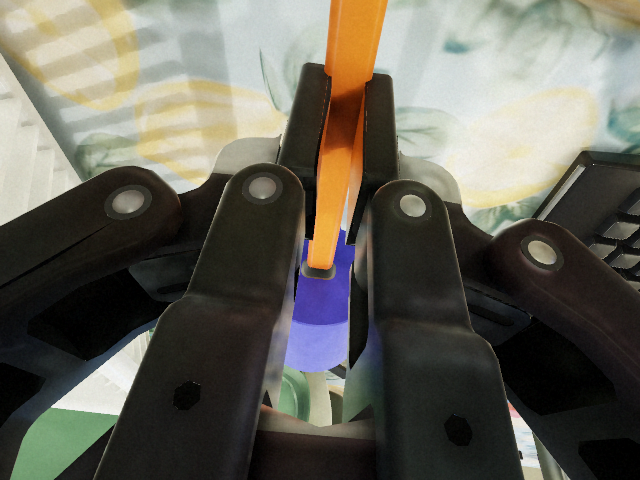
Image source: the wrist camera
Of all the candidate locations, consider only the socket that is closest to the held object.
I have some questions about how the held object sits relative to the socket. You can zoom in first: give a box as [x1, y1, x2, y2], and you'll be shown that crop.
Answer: [270, 190, 370, 290]
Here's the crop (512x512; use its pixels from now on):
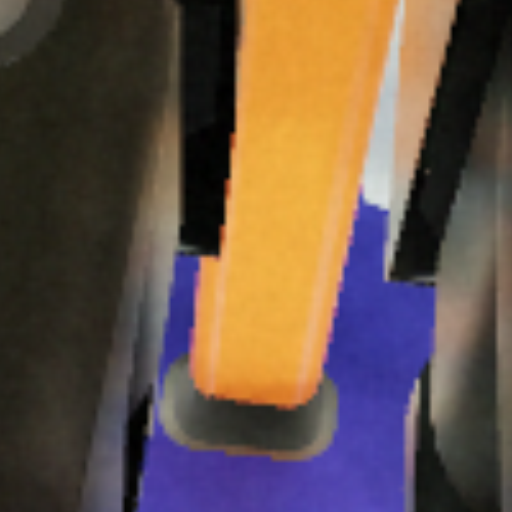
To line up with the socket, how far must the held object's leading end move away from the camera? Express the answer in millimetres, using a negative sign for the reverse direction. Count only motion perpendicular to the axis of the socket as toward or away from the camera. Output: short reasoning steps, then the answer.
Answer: Leading end at (254, 377), socket at (249, 403)
Gap along the axis ≈ 1.8 mm
Pushed straight in, it lands at (252, 389)
Its miss has a component of 14.2 px farther from the camera
Scale that way ≈ 9.47 px/mm
Offset = 14.2 / 9.47 = 1.5 mm
Answer: -1.5
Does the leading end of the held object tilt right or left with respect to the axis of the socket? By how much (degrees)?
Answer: 1° left
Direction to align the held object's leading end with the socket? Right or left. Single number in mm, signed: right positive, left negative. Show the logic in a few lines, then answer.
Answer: Leading end at (254, 377), socket at (249, 403)
Gap along the axis ≈ 1.8 mm
Pushed straight in, it lands at (252, 389)
Its miss has a component of 1.3 px right
Scale that way ≈ 11.53 px/mm
Offset = 1.3 / 11.53 = 0.1 mm
Answer: -0.1
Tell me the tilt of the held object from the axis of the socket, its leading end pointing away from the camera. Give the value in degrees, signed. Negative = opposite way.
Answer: 5
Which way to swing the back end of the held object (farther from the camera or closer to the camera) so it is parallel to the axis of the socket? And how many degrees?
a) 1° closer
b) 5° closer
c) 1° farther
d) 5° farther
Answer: d
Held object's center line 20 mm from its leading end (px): (274, 244)
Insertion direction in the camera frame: [-0.08, 0.64, 0.77]
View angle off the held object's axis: 31°
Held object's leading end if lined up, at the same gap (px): (250, 391)
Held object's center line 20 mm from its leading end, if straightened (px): (273, 227)
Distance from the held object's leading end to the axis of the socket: 1.5 mm
